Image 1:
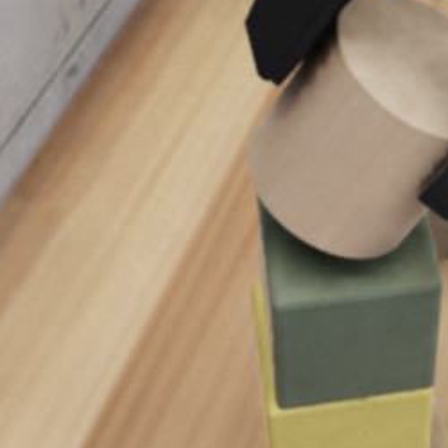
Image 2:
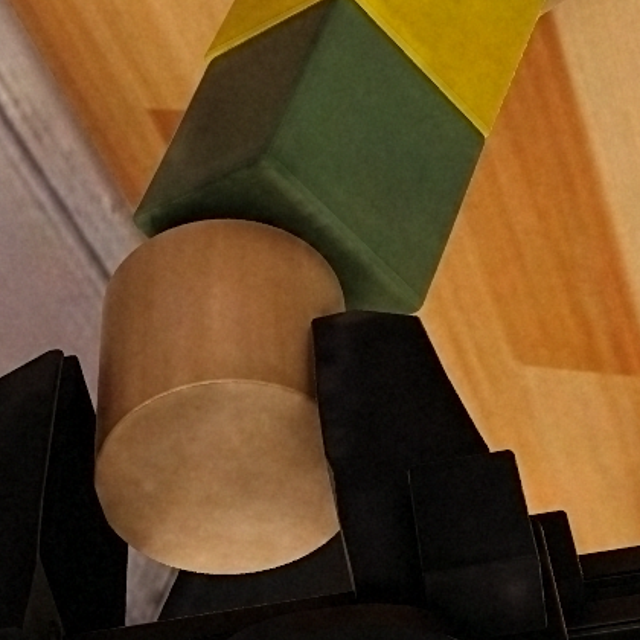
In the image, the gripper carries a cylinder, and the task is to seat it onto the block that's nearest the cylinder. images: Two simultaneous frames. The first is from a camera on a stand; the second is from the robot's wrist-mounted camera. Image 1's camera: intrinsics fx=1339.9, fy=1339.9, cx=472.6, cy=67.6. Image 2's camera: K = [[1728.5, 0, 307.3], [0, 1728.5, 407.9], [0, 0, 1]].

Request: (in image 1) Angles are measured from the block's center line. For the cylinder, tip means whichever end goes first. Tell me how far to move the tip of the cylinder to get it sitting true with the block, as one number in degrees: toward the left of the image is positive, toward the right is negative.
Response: -29°

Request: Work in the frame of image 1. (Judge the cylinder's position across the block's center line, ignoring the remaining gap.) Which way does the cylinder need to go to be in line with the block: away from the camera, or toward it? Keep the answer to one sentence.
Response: It needs to go toward the camera.

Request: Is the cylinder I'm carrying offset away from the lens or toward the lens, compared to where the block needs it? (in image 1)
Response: It's offset away from the lens.

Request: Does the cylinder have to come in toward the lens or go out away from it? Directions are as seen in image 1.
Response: in

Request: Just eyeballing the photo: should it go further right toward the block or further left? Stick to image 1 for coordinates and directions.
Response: It should go further right.

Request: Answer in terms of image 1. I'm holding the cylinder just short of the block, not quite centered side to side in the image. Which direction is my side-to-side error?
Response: Leftward.
